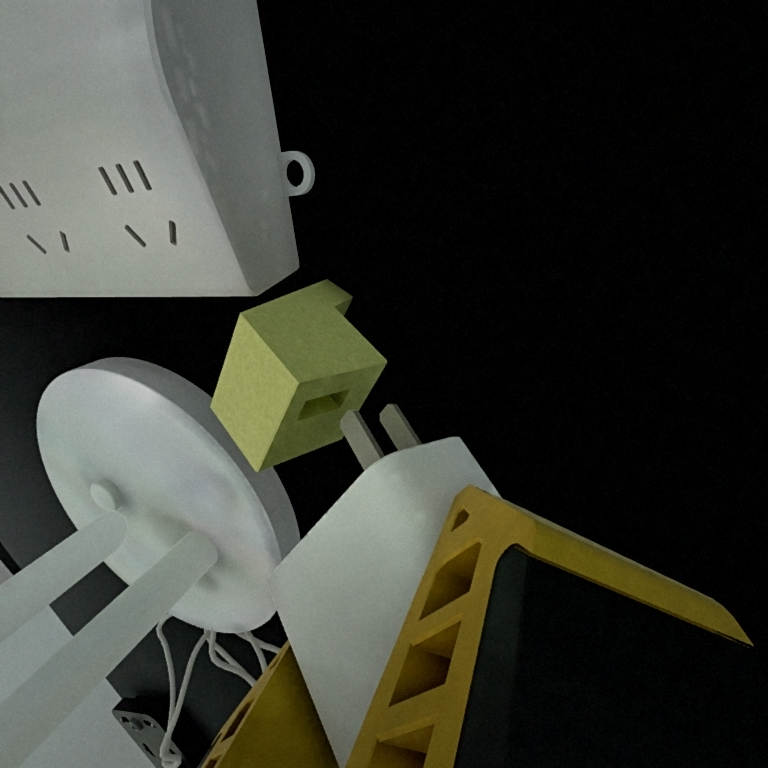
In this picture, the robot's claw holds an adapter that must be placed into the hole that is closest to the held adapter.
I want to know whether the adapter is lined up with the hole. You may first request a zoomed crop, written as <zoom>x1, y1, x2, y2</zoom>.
<zoom>260, 270, 520, 530</zoom>
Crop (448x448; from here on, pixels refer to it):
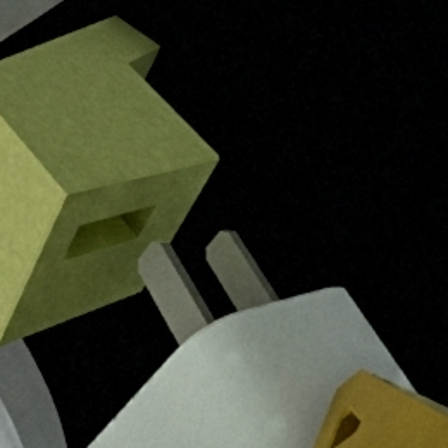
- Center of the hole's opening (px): (110, 232)
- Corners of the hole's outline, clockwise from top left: (79, 225), (156, 204), (138, 237), (61, 261)
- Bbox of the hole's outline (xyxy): [61, 204, 156, 261]
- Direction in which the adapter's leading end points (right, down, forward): [-0.49, -0.76, 0.42]
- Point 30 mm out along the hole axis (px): (243, 388)
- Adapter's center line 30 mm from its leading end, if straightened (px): (335, 412)
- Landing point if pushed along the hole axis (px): (139, 193)

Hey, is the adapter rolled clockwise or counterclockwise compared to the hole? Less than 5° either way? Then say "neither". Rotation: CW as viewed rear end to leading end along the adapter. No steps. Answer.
neither

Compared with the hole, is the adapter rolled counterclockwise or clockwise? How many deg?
Clockwise, 1°

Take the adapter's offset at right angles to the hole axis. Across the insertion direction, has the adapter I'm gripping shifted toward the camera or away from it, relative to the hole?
It has shifted toward the camera.

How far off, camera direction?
3.4 mm too close to the camera.

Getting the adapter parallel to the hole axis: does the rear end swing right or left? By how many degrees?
Right, 10°

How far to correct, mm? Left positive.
6.8 mm
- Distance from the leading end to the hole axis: 0.0076 m
